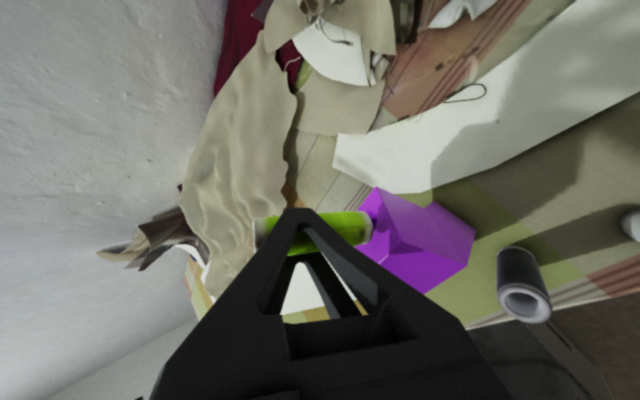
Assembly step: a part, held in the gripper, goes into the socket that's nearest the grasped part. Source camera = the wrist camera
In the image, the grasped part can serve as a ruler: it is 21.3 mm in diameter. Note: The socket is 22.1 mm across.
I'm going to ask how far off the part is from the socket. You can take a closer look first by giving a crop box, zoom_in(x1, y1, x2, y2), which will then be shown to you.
zoom_in(200, 100, 430, 330)
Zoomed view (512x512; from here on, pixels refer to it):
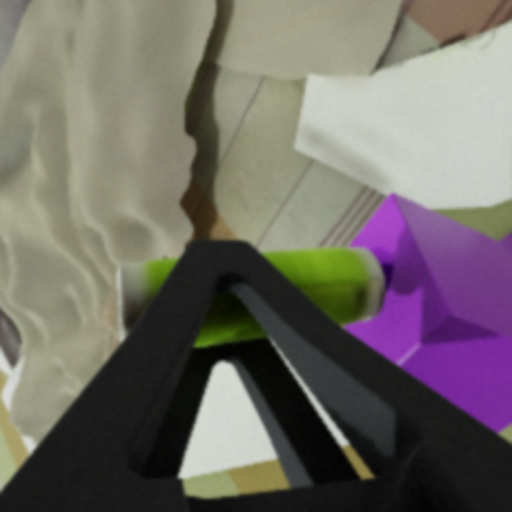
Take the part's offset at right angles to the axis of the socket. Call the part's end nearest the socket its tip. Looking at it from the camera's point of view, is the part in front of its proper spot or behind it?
front
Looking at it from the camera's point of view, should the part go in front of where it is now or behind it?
behind
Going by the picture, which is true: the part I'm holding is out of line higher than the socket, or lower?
lower
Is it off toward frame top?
No
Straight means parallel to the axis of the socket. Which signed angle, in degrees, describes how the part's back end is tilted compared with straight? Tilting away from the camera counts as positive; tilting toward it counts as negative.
-6°
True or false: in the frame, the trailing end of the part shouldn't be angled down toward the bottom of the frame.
True
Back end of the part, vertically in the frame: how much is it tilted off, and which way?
23°, down
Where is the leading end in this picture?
[364, 283]
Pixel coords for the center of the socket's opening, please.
[370, 278]
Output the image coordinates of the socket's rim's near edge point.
[389, 285]
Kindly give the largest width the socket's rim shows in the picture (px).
69 px
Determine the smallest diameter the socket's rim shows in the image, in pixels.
38 px
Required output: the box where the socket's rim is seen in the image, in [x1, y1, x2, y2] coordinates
[350, 246, 393, 312]
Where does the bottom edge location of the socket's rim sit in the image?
[358, 311]
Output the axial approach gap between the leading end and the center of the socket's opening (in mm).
11 mm
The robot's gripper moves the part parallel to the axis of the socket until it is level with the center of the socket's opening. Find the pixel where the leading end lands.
[395, 294]
